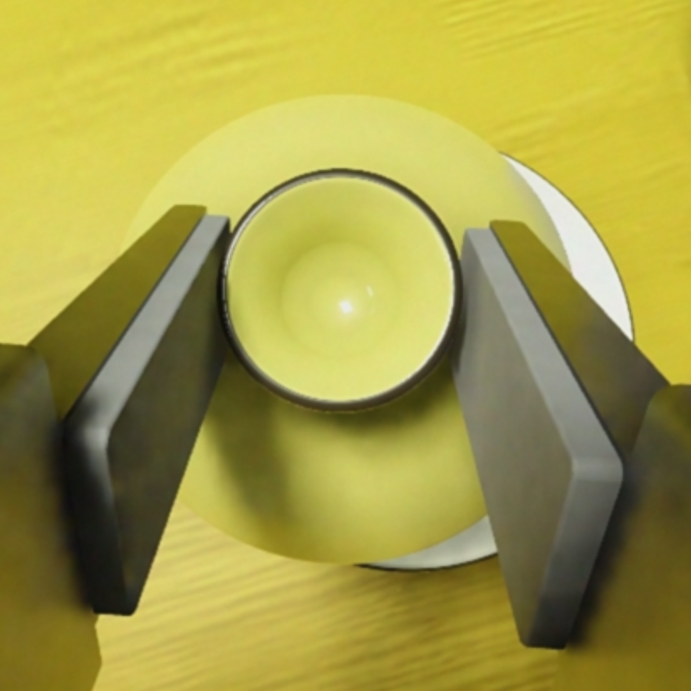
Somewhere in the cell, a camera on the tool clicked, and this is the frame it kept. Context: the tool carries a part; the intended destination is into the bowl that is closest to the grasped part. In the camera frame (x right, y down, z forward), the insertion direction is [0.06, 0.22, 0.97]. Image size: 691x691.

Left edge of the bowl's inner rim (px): [187, 338]
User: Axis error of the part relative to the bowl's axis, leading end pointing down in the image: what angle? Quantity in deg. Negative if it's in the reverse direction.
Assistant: -9
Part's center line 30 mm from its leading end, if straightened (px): [336, 253]
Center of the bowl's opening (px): [402, 335]
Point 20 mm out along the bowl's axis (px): [412, 304]
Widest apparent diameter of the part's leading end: 468 px
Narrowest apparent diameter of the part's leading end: 461 px
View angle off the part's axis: 8 deg
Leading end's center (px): [338, 324]
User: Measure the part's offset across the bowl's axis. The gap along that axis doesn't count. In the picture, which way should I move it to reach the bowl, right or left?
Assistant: right
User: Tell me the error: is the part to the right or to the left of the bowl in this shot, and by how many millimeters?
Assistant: To the left, 12.6 millimeters
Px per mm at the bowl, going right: 5.0
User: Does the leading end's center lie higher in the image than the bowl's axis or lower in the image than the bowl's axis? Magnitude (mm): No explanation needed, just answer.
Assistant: Lower, 4.9 mm
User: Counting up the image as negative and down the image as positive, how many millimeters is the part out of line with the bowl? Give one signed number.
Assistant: +4.9 mm
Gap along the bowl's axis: 25.4 mm
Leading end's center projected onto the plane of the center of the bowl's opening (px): [339, 360]
